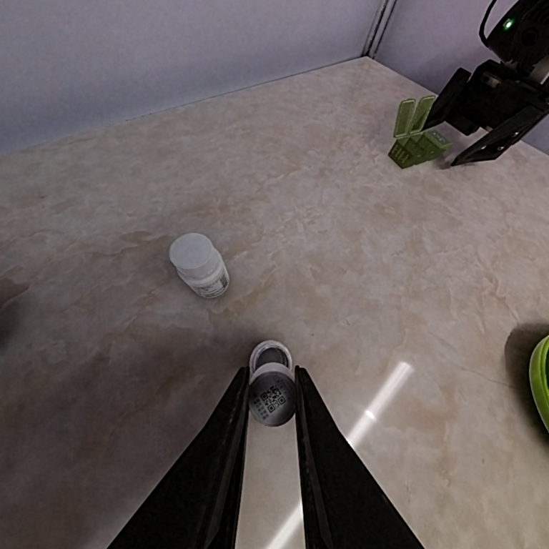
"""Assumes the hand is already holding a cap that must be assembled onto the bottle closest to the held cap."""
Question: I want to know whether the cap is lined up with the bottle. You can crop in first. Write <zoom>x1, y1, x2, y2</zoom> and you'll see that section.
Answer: <zoom>190, 320, 330, 460</zoom>
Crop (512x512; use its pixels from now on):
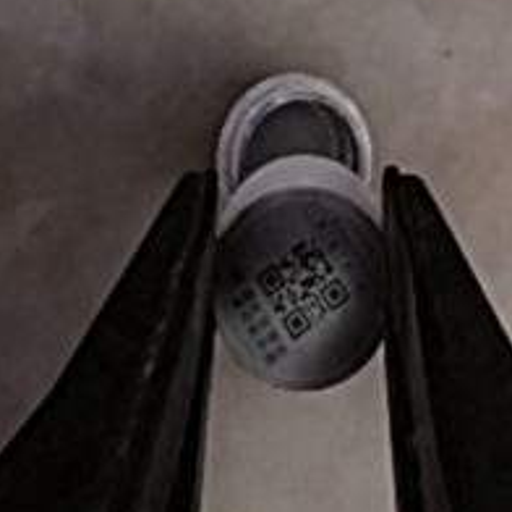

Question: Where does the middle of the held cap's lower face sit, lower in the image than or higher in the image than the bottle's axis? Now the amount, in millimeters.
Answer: 11.1 mm lower

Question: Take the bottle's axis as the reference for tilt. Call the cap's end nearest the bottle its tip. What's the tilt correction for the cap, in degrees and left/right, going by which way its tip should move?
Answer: 5.6° left

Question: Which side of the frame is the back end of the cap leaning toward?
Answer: Left

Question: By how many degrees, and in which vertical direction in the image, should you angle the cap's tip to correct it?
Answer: 13.4° down
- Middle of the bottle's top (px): [303, 163]
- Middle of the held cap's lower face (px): [304, 248]
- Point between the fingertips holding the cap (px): [303, 209]
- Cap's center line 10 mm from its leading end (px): [303, 282]
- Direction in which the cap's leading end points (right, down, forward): [0.01, 0.17, 0.98]
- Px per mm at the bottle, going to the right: 6.0

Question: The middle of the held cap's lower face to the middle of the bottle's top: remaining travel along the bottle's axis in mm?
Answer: Hard to tell from nearly end-on: probably 0 to 8 mm. A look from the side would help.
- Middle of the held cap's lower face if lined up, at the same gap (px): [305, 165]
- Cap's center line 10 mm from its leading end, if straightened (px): [310, 262]
